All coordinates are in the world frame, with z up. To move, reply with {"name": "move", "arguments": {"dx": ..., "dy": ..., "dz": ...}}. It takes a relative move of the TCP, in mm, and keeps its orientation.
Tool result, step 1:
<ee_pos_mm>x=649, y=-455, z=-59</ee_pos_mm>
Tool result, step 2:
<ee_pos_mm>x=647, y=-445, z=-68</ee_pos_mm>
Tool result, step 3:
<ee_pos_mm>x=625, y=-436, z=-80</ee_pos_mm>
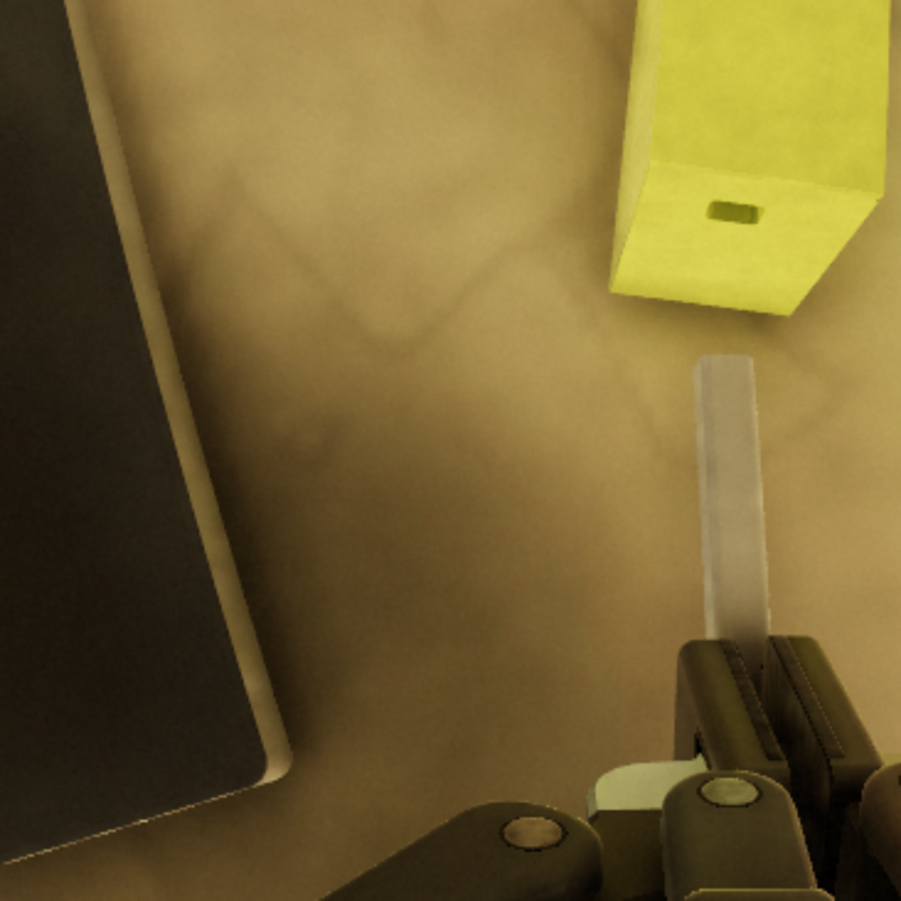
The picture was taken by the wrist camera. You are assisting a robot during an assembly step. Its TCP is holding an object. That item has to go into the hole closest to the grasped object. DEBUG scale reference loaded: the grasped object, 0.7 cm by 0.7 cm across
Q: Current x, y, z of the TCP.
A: x=625, y=-436, z=-80
